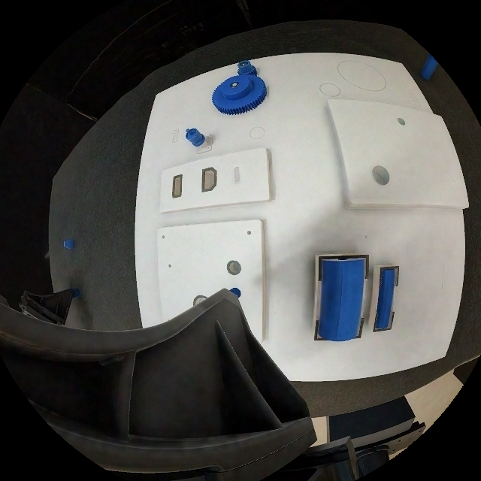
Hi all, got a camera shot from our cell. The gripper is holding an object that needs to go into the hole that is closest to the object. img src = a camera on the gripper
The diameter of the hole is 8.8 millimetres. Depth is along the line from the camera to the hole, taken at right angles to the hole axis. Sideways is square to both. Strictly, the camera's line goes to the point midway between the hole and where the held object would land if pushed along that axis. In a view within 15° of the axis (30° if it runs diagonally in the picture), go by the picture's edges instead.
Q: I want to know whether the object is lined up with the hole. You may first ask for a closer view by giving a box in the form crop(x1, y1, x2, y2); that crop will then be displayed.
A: crop(180, 230, 280, 330)
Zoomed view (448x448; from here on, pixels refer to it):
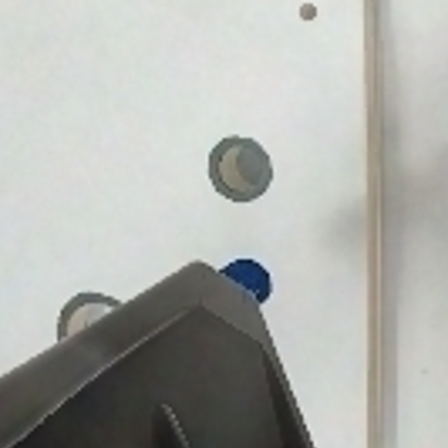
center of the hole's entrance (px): [239, 169]
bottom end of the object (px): [247, 282]
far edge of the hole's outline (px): [220, 180]
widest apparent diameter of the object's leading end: 52 px
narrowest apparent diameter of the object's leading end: 47 px
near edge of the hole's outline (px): [259, 158]
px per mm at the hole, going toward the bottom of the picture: 5.3
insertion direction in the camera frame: [0.31, 0.02, 0.95]
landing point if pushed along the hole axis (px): [290, 250]

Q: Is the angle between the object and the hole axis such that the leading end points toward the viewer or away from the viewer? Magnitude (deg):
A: Hard to tell from this view: somewhere between 24 deg toward and 25 deg away. I'd look again from closer, or from another side.

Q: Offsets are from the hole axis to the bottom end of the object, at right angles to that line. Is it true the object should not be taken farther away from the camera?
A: No

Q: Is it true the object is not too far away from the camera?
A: Yes
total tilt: 1 deg
